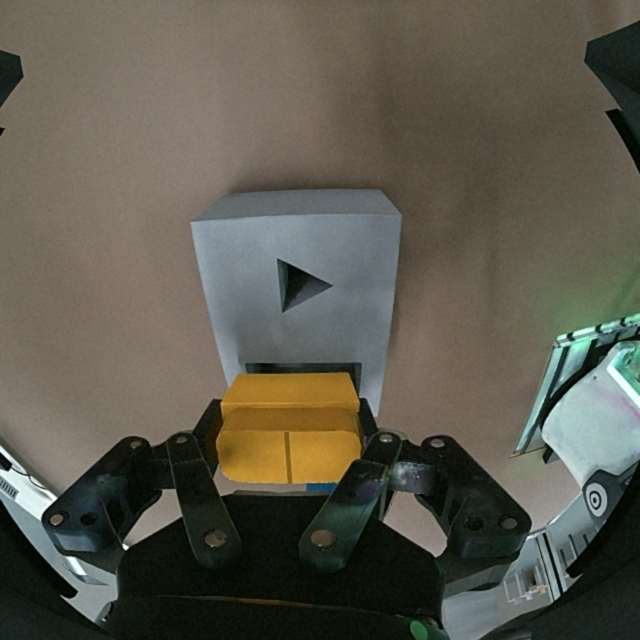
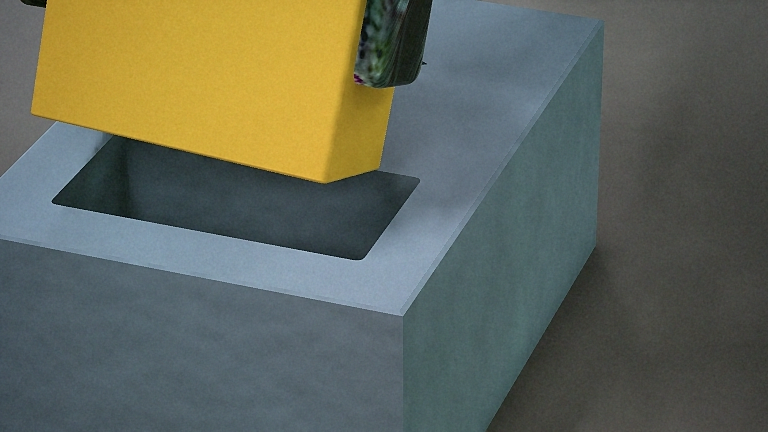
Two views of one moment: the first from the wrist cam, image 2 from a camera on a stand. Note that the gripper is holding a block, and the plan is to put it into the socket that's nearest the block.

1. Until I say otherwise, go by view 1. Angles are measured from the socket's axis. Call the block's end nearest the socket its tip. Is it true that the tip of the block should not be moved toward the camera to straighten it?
No
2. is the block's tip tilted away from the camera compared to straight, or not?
yes
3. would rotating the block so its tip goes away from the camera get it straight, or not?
no
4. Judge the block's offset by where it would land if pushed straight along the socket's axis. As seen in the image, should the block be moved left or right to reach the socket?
Right
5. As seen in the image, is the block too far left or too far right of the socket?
Too far left
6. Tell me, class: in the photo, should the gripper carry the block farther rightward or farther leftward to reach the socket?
It should carry it farther rightward.
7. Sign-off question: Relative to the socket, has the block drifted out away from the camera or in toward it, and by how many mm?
Out away from the camera, 2 mm
